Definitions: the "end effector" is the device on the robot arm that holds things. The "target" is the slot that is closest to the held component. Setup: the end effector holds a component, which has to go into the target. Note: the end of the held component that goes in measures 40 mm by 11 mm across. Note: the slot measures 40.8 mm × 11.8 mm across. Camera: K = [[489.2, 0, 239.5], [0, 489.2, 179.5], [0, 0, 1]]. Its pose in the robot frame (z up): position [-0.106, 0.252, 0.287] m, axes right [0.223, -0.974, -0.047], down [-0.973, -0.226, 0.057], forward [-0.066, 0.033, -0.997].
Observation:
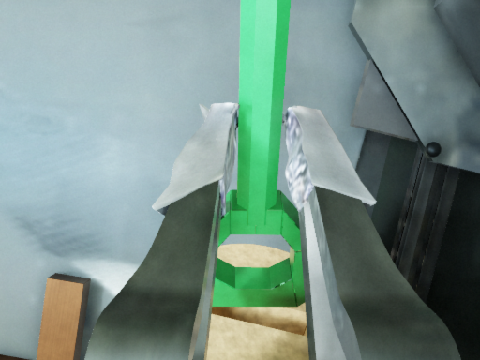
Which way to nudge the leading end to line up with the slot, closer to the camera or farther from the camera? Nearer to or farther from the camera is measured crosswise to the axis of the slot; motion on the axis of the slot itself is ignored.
Farther
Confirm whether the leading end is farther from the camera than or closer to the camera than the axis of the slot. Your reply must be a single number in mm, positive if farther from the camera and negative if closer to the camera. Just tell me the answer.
-10
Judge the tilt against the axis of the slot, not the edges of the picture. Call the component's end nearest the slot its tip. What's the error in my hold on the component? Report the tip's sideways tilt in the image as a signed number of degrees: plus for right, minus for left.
9°
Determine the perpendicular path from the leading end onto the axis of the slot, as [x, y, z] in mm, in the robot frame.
[4.6, -5.9, -8.0]
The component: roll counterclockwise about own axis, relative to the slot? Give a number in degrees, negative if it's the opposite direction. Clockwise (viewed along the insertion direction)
9
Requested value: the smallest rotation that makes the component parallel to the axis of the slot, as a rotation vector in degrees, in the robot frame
[4, 1, -8]
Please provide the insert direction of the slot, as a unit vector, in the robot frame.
[-0.87, 0.00, -0.50]
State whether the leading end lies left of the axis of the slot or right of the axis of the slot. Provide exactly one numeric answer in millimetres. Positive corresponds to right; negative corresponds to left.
-5
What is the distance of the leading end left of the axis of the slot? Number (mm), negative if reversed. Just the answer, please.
5
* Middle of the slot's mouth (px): [260, 313]
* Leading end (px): [251, 295]
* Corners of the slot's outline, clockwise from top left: [213, 290], [311, 313], [310, 337], [208, 312]
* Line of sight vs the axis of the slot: 42 degrees
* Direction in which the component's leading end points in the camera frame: [-0.02, 0.83, 0.55]
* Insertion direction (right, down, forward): [-0.17, 0.81, 0.56]
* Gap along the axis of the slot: 18 mm
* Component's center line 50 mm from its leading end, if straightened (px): [281, 183]
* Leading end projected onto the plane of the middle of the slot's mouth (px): [243, 328]
